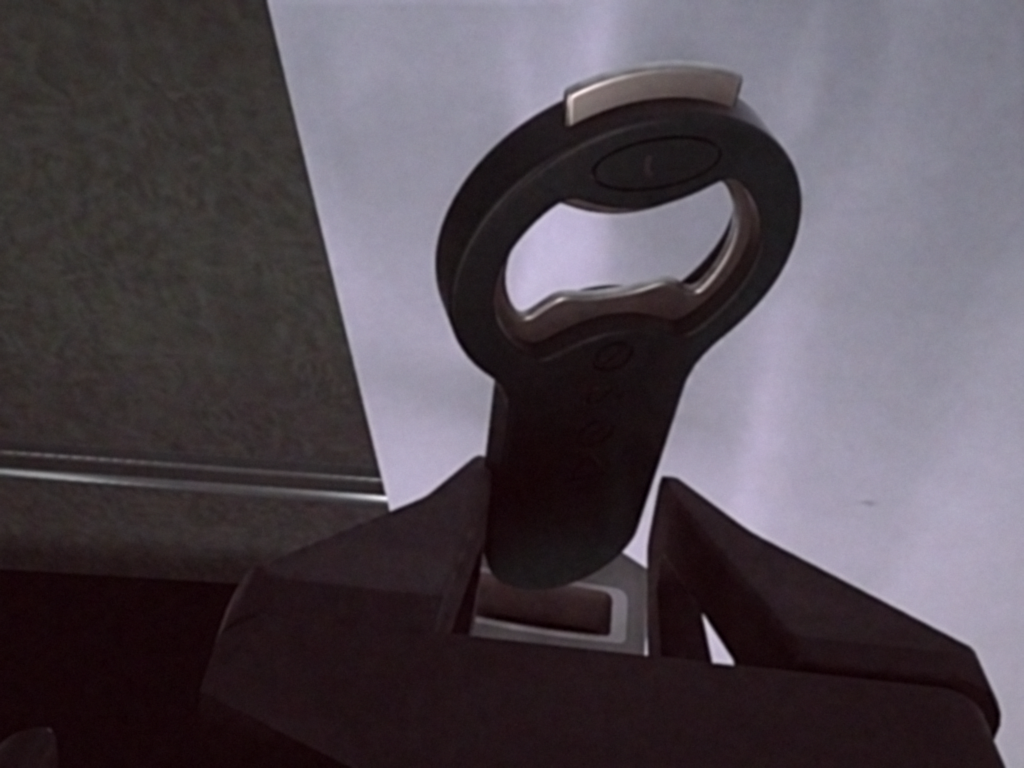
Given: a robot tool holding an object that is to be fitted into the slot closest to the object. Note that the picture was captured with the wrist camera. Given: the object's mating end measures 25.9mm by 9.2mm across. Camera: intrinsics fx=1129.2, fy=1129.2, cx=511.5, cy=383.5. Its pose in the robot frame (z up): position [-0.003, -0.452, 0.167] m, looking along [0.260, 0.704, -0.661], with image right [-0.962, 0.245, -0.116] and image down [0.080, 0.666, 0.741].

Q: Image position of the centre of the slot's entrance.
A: (540, 604)
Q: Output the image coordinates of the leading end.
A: (547, 568)
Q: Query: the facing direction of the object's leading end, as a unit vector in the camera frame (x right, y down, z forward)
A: [-0.10, 0.67, 0.74]
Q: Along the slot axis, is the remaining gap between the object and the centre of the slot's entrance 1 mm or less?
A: no
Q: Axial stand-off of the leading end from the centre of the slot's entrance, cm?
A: 1.50 cm
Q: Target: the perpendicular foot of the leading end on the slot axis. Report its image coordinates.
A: (551, 560)
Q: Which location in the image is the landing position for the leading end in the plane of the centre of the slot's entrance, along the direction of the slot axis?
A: (536, 612)
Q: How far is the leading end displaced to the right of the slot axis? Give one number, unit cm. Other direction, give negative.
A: -0.02
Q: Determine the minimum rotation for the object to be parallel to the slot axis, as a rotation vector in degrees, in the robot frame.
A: [-1, 0, -1]
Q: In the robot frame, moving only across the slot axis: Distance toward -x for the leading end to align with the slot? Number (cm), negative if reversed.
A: 0.04
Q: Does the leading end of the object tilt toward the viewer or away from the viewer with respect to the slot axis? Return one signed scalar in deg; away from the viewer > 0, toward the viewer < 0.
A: -1
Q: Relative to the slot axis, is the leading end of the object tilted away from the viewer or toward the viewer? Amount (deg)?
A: toward, 1°
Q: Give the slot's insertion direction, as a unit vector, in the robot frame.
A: [0.35, 0.94, 0.00]
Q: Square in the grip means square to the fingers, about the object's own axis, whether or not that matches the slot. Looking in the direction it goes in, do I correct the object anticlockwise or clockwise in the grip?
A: clockwise
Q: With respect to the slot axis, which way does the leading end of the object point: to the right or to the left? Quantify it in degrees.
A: right, 1°
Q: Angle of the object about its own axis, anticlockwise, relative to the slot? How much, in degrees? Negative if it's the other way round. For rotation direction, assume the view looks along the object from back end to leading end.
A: 24
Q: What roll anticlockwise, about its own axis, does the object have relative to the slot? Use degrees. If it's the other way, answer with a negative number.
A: 24
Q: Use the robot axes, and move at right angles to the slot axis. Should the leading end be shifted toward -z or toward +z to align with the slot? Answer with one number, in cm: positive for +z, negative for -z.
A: -0.17
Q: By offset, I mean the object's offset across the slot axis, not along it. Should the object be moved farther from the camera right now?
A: Yes
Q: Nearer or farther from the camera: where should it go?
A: farther
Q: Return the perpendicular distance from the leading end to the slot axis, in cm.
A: 0.18 cm
